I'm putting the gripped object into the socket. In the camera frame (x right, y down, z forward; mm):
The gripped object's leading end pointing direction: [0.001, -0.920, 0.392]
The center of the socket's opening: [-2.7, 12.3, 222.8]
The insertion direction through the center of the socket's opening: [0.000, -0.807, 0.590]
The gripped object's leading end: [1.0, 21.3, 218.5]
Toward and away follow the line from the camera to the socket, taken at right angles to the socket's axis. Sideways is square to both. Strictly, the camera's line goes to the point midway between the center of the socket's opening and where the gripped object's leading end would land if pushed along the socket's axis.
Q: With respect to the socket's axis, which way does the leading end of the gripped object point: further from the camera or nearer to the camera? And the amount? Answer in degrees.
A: 13° nearer
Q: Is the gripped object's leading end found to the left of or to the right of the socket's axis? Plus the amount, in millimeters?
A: 3.7 mm right
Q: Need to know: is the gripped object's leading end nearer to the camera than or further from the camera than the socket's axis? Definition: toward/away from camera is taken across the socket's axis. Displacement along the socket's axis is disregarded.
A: Further
